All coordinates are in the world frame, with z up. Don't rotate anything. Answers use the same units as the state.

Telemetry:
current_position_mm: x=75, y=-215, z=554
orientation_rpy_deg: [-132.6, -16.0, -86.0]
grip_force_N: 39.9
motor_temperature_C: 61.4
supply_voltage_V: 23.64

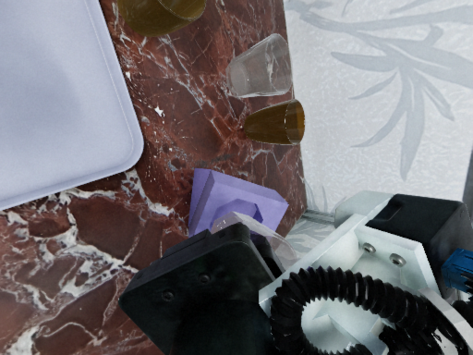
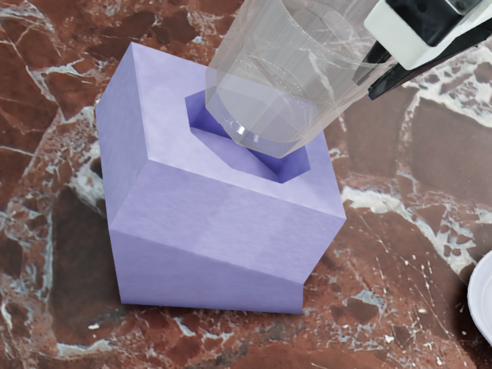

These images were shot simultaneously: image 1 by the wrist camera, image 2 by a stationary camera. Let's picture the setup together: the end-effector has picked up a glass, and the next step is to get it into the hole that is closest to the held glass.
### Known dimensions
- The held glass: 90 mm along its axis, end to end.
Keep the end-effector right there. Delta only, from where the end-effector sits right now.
x=0, y=0, z=0
